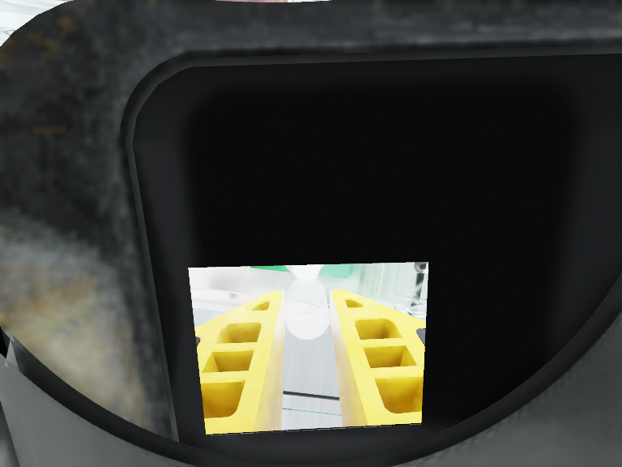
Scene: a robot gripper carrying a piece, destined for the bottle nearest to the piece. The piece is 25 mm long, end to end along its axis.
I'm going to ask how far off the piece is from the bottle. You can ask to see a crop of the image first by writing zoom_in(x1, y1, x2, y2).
zoom_in(250, 240, 350, 340)
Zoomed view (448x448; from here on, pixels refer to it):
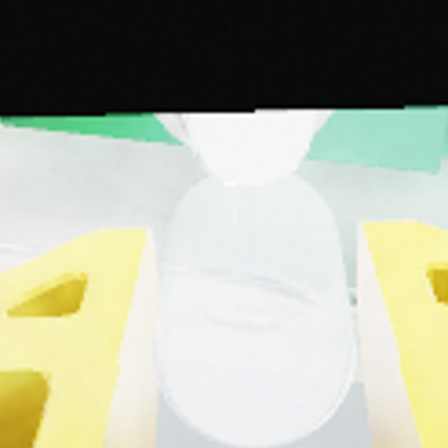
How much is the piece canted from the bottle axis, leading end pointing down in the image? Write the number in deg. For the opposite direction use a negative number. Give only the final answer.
-3
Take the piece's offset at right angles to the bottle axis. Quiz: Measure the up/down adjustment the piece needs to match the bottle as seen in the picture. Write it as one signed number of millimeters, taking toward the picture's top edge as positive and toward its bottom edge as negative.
+7.8 mm
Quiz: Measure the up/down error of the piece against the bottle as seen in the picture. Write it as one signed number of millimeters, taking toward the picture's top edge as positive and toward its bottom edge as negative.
-7.8 mm
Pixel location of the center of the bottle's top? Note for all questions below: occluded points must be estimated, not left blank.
(250, 132)
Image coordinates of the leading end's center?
(252, 249)
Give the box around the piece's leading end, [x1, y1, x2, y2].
[165, 165, 339, 331]
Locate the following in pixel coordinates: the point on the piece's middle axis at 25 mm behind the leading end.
(255, 362)
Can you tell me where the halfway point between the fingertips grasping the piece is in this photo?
(250, 267)
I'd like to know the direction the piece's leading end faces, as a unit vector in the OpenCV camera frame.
[-0.02, -0.16, 0.99]
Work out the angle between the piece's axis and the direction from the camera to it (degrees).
20 deg
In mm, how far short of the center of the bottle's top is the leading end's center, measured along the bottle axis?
Unclear when looking along the axis: roughly 12 to 28 mm. A side view would help.
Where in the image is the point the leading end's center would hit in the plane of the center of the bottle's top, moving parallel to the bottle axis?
(250, 205)
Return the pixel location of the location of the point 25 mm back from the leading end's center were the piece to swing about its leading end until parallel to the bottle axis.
(255, 347)
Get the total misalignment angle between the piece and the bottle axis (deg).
3 deg
